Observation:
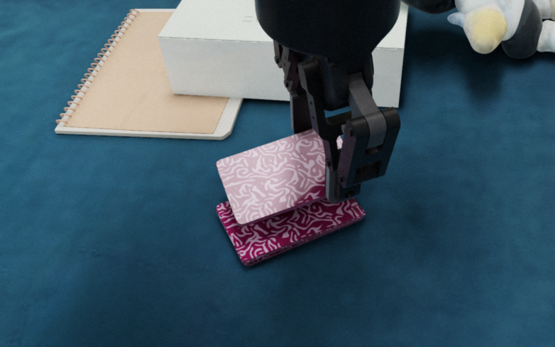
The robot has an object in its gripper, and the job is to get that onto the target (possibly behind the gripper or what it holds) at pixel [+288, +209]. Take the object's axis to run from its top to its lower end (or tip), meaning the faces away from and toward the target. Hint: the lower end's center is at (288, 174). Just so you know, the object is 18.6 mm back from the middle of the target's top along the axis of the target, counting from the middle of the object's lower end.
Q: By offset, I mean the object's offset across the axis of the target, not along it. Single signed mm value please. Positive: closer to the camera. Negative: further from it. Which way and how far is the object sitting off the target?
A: -14.9

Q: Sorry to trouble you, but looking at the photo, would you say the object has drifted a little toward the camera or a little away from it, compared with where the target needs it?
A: away

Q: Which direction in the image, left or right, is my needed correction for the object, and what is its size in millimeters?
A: Left, 3.4 mm

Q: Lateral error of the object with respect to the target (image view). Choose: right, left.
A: Right

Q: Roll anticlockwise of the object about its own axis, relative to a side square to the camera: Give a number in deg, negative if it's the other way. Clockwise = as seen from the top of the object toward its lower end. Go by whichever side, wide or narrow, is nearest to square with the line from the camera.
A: +12

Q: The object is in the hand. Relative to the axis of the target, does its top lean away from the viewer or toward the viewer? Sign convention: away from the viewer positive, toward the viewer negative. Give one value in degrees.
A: -10

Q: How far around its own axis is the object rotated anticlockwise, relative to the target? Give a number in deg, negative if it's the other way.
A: -5

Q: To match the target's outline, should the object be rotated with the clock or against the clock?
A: against

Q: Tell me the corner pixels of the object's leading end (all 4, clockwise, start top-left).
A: (215, 164), (332, 125), (365, 185), (239, 228)

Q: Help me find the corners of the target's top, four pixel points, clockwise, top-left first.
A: (214, 205), (327, 163), (366, 214), (243, 262)

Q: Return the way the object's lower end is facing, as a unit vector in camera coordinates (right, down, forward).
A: [0.11, 0.61, 0.79]

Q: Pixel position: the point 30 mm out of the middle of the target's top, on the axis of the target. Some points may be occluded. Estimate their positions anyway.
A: (283, 177)

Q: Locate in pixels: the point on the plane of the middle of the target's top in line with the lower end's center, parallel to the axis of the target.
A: (291, 194)

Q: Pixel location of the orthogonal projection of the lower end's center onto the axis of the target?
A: (285, 190)
